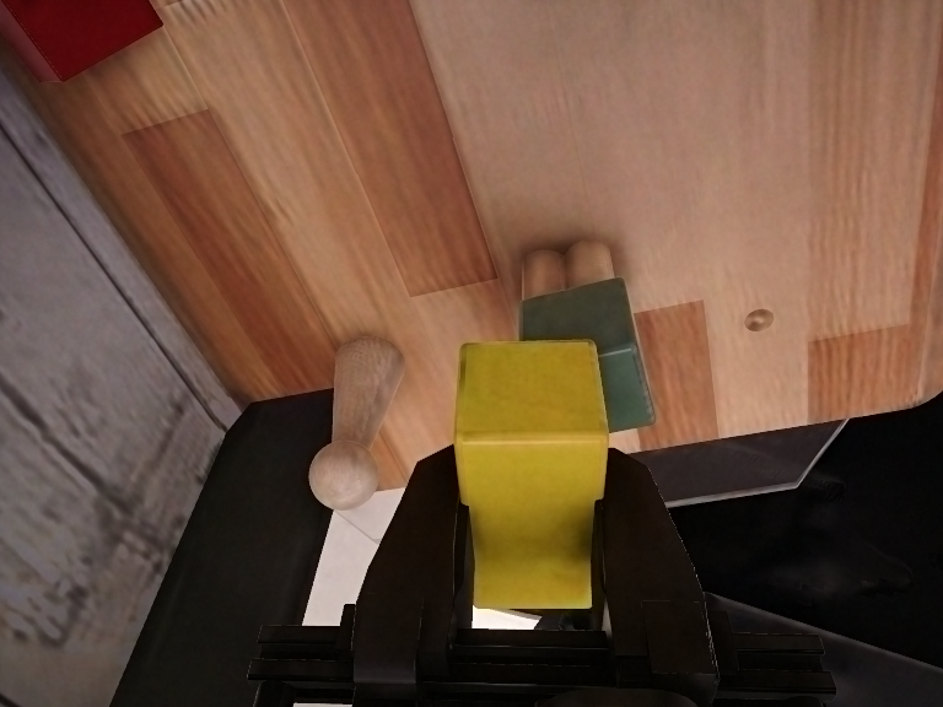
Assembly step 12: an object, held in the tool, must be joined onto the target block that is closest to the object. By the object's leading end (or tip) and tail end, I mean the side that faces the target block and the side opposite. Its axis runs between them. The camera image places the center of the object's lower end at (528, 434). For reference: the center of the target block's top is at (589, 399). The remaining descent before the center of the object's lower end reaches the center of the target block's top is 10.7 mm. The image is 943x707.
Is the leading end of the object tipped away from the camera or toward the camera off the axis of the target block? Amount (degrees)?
Toward, 1 degree
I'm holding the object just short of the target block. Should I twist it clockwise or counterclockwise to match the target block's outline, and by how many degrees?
Counterclockwise, 15 degrees.
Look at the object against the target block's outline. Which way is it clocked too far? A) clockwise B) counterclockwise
A
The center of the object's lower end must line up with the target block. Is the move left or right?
Right
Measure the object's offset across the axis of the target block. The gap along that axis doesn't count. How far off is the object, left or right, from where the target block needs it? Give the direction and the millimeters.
15 mm left
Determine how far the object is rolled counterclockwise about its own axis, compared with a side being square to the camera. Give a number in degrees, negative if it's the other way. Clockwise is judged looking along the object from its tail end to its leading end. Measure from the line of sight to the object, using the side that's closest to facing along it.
-1
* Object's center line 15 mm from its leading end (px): (530, 484)
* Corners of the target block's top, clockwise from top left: (516, 370), (638, 344), (658, 427), (546, 448)
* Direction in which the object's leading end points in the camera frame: [0.03, -0.66, 0.75]
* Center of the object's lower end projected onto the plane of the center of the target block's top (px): (527, 403)
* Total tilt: 1 degree
